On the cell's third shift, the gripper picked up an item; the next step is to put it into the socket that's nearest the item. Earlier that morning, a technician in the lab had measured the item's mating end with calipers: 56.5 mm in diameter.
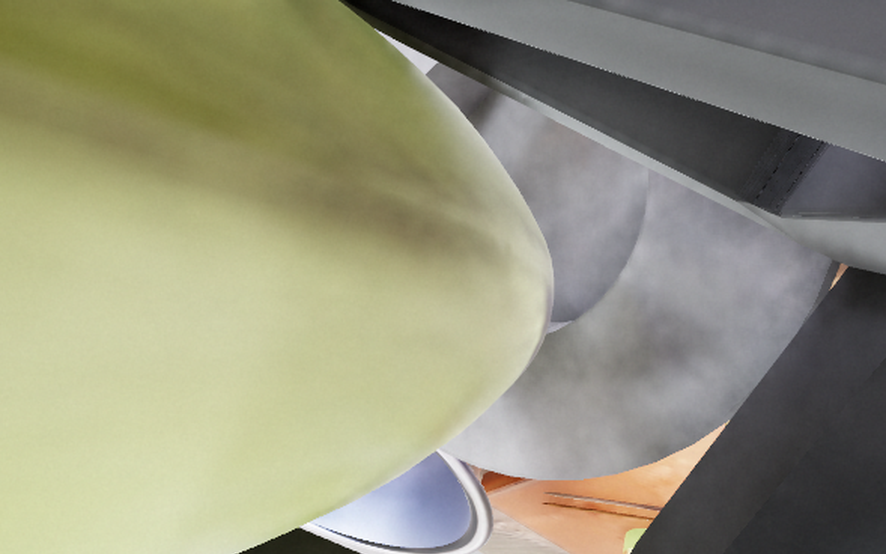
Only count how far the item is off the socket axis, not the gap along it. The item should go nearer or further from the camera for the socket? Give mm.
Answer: Nearer, 6.5 mm.

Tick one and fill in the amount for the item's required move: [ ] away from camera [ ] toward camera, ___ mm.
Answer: Toward camera, 6.5 mm

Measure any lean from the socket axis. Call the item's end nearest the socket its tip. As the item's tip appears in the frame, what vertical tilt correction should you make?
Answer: Tip tilted up

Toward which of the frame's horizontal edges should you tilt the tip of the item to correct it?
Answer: Toward the top edge

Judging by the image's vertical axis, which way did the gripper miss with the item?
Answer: Down

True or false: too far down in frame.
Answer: True
